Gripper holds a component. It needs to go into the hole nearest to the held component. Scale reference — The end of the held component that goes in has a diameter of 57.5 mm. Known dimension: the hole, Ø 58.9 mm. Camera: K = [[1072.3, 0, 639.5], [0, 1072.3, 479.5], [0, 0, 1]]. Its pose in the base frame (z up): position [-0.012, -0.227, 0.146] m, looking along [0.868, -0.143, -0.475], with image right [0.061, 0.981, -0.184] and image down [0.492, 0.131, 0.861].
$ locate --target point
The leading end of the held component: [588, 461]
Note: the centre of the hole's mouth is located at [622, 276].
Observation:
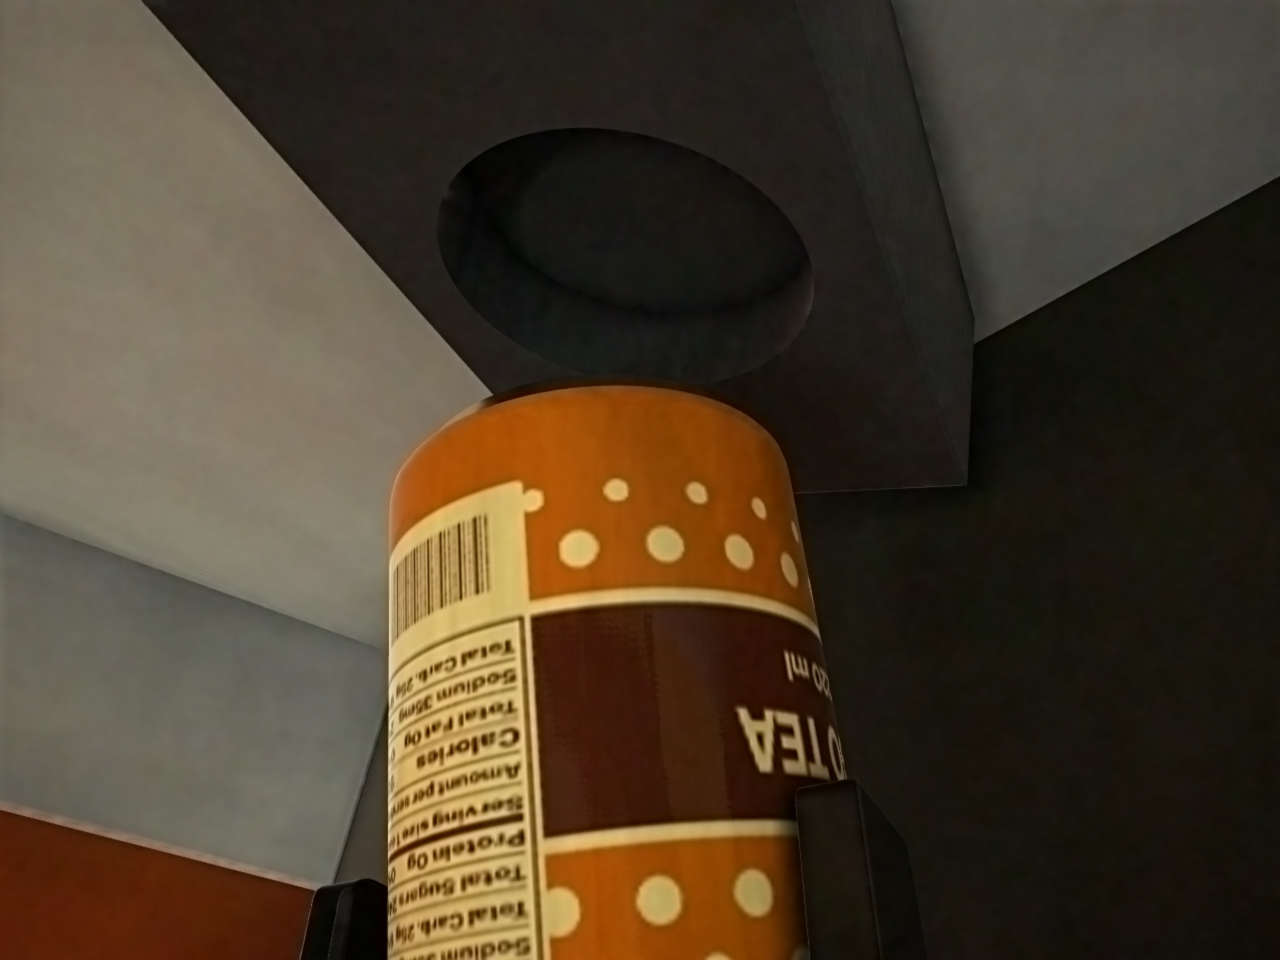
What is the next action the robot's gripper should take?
Swing the component's back end 17 deg to the left, pivoting on its leading end. Shift the component 1.6 mm to the left and 7.6 mm nearer to the camera. Then slide it straight in.
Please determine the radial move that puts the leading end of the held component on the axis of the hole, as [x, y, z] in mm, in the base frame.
[-7.8, 0.2, 0.0]
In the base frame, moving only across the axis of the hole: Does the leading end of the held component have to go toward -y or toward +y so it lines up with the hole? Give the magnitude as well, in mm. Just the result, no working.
0.2 mm +y
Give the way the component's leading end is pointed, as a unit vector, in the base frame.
[-0.04, -0.28, -0.96]
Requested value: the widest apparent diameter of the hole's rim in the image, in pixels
384
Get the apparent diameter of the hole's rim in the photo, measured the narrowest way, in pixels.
245
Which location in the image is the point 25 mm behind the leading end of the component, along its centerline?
[603, 619]
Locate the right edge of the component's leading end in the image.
[746, 459]
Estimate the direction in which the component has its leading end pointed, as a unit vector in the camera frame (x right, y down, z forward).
[-0.11, -0.88, 0.46]
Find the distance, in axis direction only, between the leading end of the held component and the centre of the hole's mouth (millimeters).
29.0
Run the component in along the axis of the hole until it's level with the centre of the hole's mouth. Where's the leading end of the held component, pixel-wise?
[625, 307]
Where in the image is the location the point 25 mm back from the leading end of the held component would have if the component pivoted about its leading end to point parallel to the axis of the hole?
[550, 615]
